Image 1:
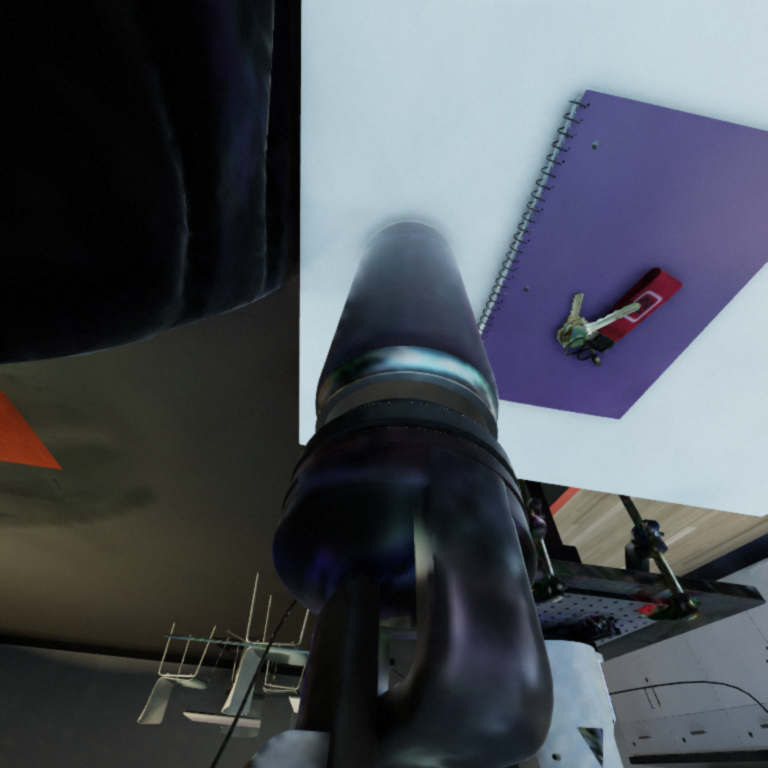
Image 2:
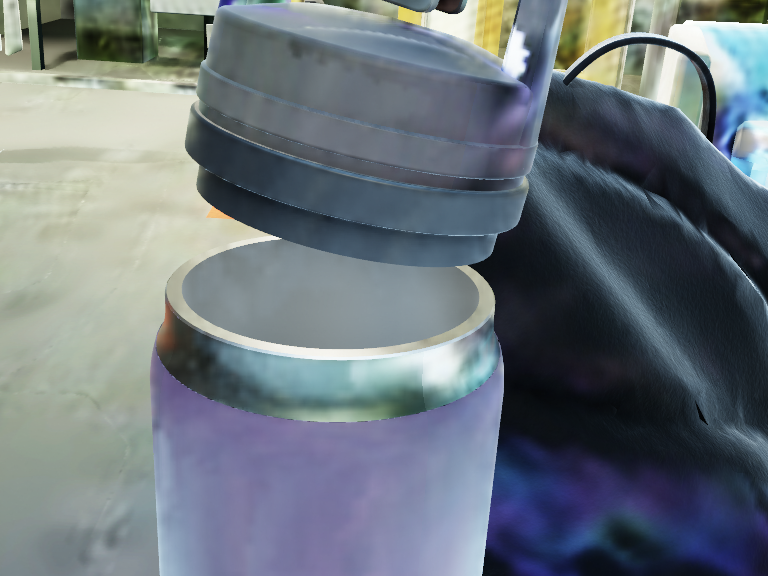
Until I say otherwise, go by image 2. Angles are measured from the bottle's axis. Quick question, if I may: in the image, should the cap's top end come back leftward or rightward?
It should come back 10° leftward.
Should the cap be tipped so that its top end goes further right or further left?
left
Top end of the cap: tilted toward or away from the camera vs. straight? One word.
away
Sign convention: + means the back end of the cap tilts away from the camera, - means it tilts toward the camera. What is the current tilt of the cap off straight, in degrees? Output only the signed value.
+2
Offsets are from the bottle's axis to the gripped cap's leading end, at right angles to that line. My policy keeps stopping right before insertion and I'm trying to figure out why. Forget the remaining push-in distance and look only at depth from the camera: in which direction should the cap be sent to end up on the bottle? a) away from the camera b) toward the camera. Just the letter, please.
b
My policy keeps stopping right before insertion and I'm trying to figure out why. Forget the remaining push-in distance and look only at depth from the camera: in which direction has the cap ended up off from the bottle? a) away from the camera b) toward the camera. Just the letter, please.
a
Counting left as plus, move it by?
2.9 mm
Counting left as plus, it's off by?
-2.9 mm
